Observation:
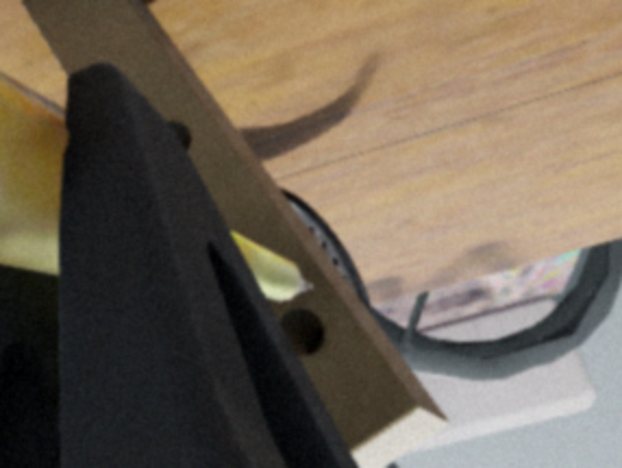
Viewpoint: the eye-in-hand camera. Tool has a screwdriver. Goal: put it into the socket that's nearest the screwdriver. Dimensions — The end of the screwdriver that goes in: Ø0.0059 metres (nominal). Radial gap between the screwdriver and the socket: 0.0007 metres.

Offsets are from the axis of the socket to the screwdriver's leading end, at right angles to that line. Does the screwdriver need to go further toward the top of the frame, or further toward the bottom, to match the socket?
Further toward the bottom
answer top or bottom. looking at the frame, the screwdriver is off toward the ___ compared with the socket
top
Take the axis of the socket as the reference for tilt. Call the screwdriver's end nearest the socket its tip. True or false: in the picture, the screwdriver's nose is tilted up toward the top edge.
True
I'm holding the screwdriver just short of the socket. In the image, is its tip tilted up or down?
Up
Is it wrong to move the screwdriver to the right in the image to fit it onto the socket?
Yes
